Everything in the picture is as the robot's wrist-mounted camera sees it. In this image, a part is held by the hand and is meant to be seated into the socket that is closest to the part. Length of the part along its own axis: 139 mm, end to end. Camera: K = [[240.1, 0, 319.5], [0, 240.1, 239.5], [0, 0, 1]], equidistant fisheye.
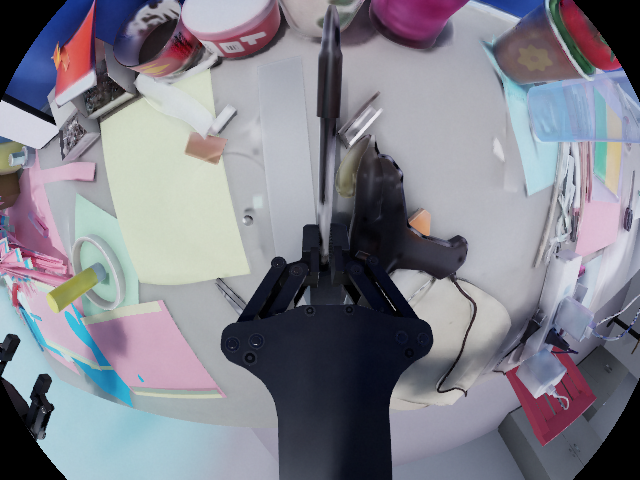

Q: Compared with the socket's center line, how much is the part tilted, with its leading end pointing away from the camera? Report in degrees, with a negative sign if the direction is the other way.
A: 0

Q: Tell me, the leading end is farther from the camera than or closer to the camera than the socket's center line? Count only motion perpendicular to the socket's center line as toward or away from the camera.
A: closer
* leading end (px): (322, 261)
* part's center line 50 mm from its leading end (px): (325, 188)
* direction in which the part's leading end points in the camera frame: [-0.02, 0.79, 0.61]
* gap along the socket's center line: 7.6 mm
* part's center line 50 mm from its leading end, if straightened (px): (324, 189)
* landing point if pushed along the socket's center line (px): (322, 270)
